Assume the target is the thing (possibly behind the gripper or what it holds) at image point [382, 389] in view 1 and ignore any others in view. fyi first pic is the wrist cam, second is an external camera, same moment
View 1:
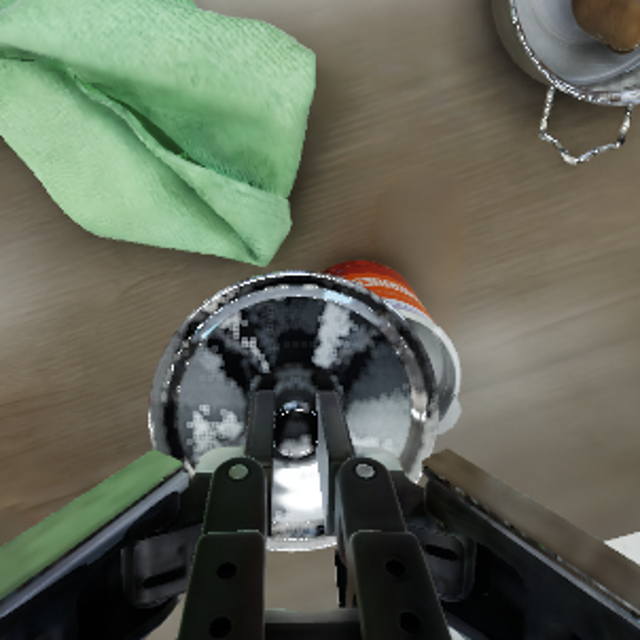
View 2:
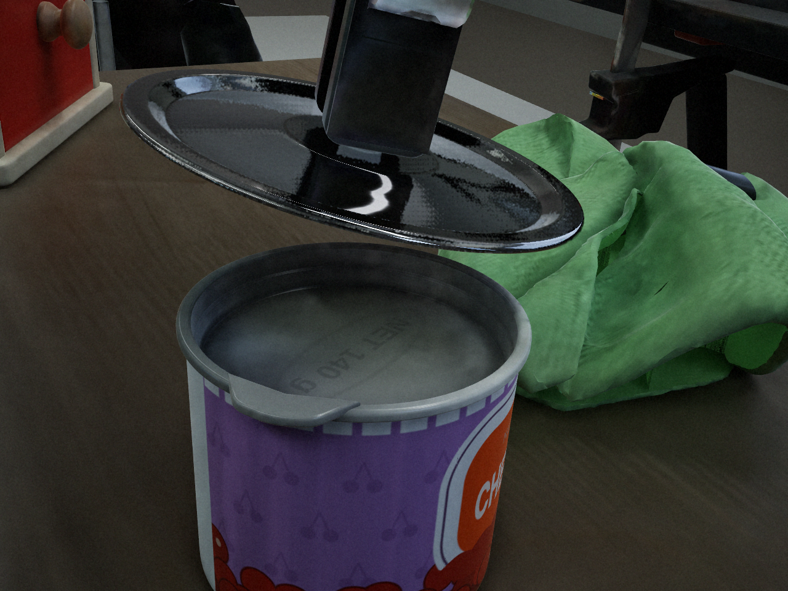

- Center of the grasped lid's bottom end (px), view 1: (295, 411)
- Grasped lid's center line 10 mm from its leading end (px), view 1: (296, 427)
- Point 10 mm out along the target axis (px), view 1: (387, 406)
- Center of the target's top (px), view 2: (351, 313)
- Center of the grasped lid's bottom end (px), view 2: (359, 155)
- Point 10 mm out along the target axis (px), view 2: (353, 265)
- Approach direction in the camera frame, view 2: [-0.06, 0.89, 0.46]
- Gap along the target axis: 0.019 m
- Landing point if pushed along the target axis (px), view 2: (355, 239)
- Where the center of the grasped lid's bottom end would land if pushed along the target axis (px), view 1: (294, 377)
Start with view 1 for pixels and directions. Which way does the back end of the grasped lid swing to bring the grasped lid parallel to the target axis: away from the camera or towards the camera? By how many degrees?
Away, 11.9 degrees
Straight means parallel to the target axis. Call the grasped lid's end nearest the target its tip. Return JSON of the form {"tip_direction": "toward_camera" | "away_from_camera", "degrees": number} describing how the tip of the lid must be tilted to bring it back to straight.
{"tip_direction": "toward_camera", "degrees": 11.9}
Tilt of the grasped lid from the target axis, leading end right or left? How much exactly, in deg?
Left, 2.1 degrees
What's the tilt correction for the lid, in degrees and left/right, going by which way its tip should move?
2.1° right
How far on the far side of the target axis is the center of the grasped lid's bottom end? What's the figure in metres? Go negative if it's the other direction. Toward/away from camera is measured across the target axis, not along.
-0.012
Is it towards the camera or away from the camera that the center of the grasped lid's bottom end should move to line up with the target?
Away
